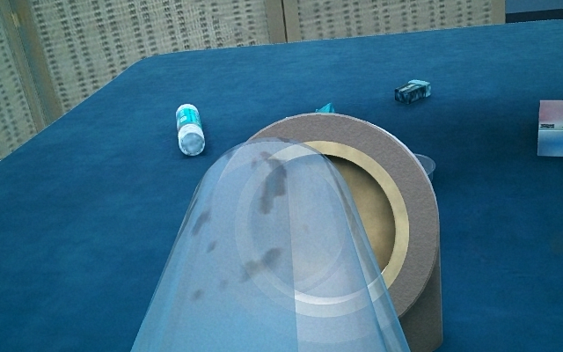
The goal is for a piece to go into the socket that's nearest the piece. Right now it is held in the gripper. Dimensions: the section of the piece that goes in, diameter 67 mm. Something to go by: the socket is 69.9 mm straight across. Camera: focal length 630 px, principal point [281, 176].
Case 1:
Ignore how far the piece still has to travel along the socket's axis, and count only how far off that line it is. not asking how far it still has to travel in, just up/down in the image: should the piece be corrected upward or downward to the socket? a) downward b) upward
a
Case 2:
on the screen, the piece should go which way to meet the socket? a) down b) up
a
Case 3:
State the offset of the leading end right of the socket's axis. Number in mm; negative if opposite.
-13
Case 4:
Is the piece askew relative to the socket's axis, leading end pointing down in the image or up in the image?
up
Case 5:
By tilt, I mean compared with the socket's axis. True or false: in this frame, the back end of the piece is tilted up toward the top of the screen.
False
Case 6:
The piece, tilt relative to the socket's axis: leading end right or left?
left
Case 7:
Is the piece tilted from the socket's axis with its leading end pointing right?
no
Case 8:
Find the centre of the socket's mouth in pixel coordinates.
[319, 229]
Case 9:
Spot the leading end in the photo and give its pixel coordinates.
[272, 214]
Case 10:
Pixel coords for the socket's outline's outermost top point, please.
[319, 153]
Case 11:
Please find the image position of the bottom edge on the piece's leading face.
[272, 286]
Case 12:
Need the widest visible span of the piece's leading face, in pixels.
159 px
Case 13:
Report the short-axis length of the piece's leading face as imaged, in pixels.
149 px
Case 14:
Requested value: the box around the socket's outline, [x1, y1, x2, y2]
[246, 154, 395, 304]
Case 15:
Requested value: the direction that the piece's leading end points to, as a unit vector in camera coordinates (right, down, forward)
[-0.01, -0.28, 0.96]
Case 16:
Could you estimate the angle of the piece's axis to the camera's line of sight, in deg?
20.0 deg
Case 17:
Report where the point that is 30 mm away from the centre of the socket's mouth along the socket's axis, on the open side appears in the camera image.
[305, 238]
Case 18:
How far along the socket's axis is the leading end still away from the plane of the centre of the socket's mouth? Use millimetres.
Can't tell exactly when looking along the axis: probably 7 to 38 mm. A side view would help.
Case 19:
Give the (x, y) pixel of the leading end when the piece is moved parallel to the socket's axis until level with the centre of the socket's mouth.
[290, 207]
